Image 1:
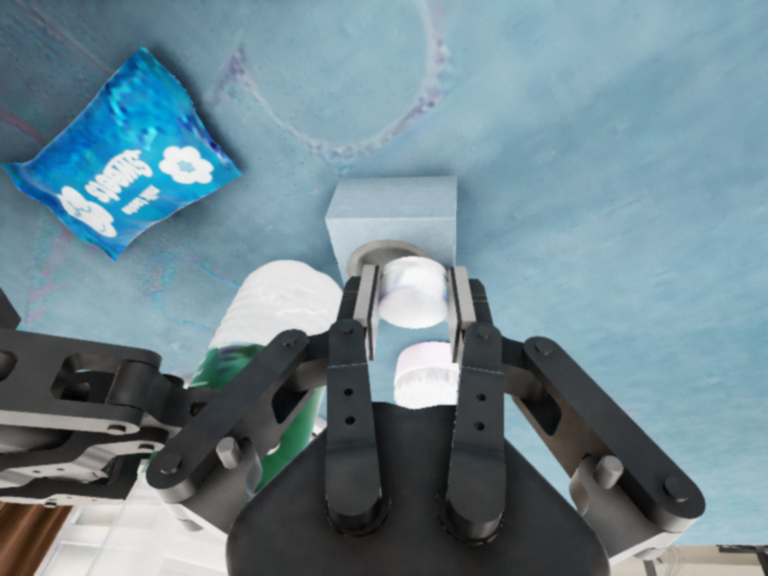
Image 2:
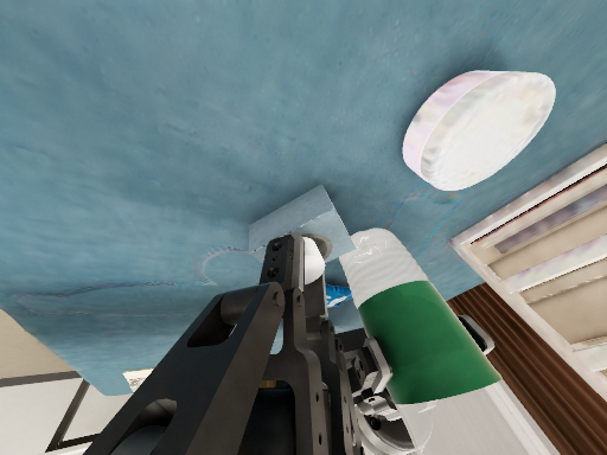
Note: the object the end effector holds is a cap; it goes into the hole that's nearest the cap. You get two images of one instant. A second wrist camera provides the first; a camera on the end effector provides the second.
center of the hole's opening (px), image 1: [393, 274]
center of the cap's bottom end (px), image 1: [414, 276]
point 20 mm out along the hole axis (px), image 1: [387, 307]
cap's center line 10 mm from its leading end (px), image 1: [413, 294]
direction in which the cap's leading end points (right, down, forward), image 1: [0.07, -0.80, 0.60]
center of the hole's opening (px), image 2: [305, 252]
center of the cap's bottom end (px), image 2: [297, 251]
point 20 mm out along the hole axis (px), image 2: [311, 275]
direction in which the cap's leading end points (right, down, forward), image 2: [-0.24, -0.62, 0.75]
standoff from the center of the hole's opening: 3.5 mm
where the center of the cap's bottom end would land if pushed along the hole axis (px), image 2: [296, 248]
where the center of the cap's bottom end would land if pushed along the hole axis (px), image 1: [414, 270]
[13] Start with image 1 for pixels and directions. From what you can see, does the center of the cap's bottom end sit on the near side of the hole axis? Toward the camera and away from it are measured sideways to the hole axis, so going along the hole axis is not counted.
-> yes
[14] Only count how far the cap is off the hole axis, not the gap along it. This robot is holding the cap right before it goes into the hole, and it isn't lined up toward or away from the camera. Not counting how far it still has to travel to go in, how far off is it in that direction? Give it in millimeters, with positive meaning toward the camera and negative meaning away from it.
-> +4.5 mm
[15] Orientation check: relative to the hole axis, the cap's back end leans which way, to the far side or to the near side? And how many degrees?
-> far side, 4.4°
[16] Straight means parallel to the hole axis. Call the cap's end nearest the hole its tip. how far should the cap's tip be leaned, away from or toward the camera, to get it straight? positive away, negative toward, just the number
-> +4.4°
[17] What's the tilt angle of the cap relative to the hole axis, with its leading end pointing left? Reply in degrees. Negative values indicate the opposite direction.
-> 4.3
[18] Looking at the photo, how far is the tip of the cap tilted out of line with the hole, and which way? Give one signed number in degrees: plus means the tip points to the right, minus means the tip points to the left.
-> -4.3°
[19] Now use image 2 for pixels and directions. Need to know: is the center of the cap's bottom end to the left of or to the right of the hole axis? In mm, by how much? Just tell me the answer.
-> left, 6.1 mm
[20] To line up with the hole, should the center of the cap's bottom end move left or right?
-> right
